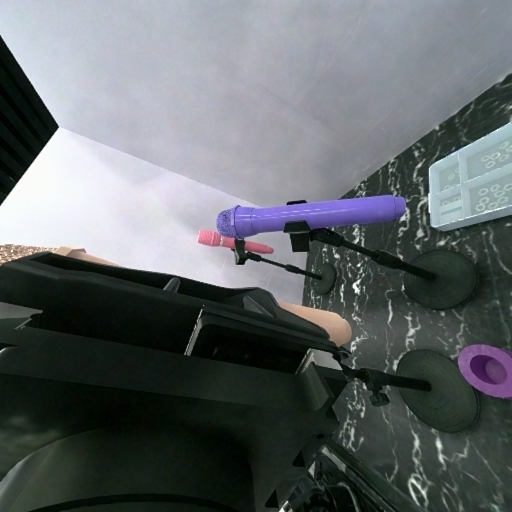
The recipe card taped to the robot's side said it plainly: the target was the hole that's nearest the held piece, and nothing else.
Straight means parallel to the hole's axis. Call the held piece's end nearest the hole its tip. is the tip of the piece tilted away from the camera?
yes
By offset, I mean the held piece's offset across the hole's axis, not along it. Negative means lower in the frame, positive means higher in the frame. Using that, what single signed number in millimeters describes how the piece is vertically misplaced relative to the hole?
+4.6 mm
